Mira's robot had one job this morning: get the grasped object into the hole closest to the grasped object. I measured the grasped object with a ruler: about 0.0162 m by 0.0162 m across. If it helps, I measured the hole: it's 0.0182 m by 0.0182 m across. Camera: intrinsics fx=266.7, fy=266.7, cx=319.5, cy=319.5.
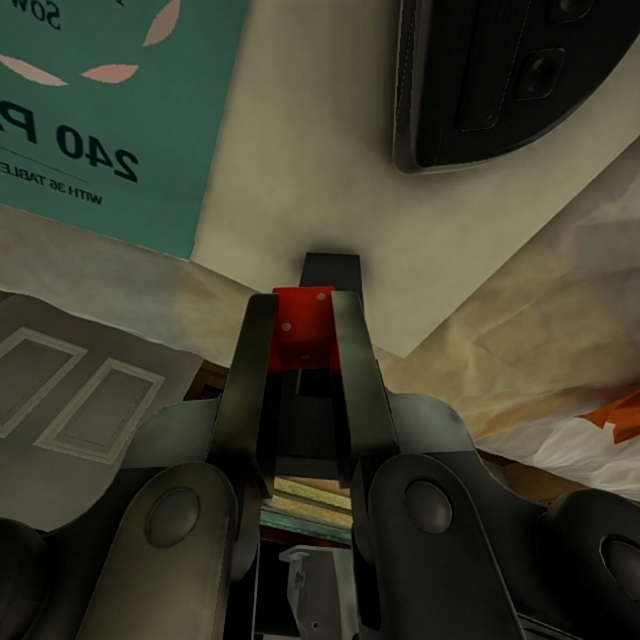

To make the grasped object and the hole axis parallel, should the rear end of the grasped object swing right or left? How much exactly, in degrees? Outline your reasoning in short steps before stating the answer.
Leading end at (305, 344)
10 mm back along its center line: (304, 325)
If it were straight, that would be at (304, 317)
The difference has a component of 0.6 px right
At about 3.89 px/mm, that's 0.6 / 3.89 = 0.2 mm
Its rear end leans asin(0.2 / 10) = 1° that way, so its leading end points left
Answer: 1 degree left

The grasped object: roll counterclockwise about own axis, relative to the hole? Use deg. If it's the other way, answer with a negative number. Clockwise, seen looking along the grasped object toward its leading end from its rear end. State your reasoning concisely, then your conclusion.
Across its leading end, its midline runs from (277, 344) to (333, 343)
Matched to the hole, that would run from (277, 341) to (333, 346)
So it's rolled about 7° counterclockwise
Answer: 7

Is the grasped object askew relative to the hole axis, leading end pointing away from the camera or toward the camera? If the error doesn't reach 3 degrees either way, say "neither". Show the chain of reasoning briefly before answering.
Leading end at (305, 344)
10 mm back along its center line: (304, 325)
If it were straight, that would be at (304, 317)
The difference has a component of 6.5 px toward the camera
At about 2.62 px/mm, that's 6.5 / 2.62 = 2.5 mm
Its rear end leans asin(2.5 / 10) = 14° that way, so its leading end points away from the camera
Answer: away

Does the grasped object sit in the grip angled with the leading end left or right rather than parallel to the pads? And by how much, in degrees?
0 degrees

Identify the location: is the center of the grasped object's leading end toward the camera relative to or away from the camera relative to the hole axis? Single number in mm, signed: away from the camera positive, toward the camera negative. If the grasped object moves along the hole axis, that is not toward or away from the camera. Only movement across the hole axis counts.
-3.7

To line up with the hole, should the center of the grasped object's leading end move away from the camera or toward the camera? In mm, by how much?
3.7 mm away
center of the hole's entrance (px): (324, 373)
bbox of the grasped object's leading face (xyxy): [275, 320, 335, 371]
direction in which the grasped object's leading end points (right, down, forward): [-0.03, 0.55, 0.83]
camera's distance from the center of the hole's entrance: 9.3 cm
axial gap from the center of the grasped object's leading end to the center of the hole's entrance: 18.9 mm
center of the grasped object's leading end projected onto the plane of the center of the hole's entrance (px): (306, 382)
